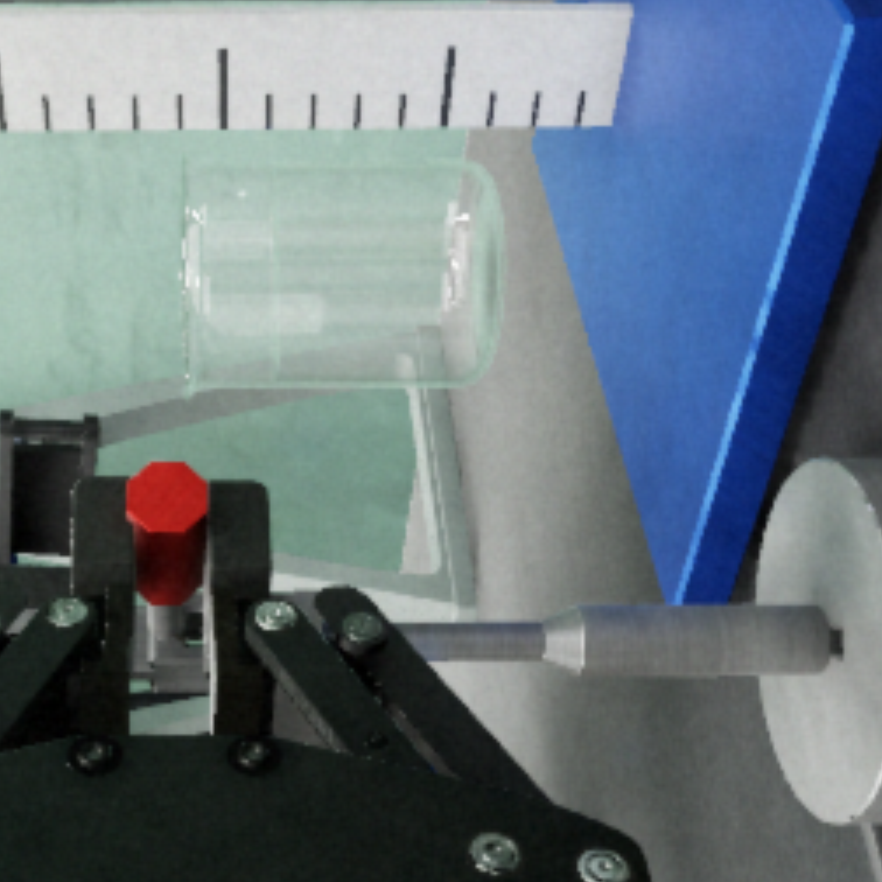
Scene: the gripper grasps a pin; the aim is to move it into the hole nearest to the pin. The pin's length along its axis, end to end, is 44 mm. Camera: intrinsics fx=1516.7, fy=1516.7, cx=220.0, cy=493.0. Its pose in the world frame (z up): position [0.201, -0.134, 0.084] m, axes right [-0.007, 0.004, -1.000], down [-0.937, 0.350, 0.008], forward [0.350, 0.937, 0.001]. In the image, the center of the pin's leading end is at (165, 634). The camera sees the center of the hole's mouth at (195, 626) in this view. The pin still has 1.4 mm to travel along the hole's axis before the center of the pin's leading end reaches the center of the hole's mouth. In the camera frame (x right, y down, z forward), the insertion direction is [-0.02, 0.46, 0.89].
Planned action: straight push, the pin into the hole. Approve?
No. Move the pin 4.6 mm right and 1.9 mm to the far side. Then push it straight in.
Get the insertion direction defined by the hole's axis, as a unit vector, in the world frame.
[-0.12, 0.99, 0.03]
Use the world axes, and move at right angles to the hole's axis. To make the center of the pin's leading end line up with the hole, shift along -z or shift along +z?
-z
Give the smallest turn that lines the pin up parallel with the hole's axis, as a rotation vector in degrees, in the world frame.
[-1, 0, 0]
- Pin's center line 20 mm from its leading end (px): (166, 577)
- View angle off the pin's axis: 23°
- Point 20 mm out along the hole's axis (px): (197, 569)
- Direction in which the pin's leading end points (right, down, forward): [-0.04, 0.47, 0.88]
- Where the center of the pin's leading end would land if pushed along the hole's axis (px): (165, 637)
